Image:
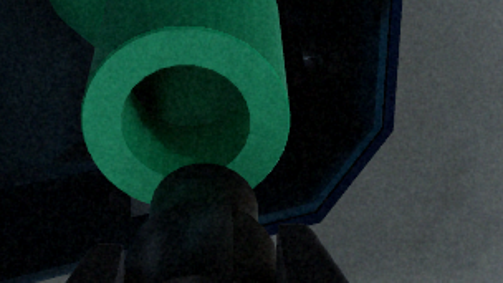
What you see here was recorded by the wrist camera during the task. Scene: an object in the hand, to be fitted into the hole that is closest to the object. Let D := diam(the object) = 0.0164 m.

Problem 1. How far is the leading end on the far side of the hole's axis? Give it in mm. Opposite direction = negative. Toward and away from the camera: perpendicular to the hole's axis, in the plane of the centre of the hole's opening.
-2.5
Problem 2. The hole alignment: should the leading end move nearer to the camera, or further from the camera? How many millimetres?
further, 2.5 mm
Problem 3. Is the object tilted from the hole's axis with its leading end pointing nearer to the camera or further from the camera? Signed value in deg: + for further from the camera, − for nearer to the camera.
1
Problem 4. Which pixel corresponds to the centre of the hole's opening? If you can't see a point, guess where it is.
[185, 122]
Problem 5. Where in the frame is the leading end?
[204, 206]
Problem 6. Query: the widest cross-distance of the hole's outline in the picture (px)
130 px
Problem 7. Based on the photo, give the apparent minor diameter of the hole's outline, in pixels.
113 px
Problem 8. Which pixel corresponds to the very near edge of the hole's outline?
[188, 64]
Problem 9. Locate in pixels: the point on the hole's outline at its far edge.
[183, 178]
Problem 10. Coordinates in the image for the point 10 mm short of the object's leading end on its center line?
[202, 257]
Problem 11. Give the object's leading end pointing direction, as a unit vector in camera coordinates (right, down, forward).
[-0.03, -0.37, 0.93]
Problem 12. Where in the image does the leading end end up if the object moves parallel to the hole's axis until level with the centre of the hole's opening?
[206, 108]
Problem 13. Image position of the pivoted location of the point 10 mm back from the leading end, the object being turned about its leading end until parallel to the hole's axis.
[202, 258]
